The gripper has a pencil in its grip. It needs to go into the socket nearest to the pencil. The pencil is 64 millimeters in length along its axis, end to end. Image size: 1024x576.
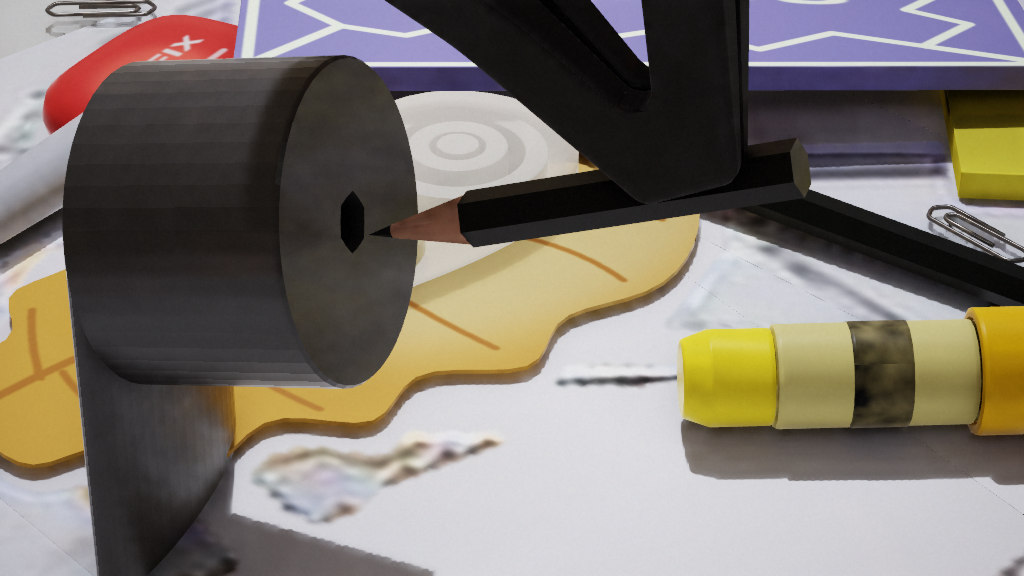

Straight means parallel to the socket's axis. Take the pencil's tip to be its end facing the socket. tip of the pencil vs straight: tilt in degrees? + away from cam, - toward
+3.7°

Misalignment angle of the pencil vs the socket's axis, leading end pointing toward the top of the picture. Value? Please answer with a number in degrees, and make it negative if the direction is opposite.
-7.7

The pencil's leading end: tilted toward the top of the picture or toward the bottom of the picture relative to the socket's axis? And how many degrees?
Down, 7.7 degrees

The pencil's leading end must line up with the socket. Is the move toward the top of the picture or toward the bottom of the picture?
Up

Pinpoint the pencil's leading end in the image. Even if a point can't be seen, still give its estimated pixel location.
(368, 234)

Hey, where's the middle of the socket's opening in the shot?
(352, 222)

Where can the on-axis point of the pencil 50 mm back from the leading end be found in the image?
(699, 183)

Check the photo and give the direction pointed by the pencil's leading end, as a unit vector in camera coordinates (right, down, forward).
[-0.90, 0.13, 0.43]

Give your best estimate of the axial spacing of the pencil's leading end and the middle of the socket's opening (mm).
2.7 mm

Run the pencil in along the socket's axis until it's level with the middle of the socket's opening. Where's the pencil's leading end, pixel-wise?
(351, 234)
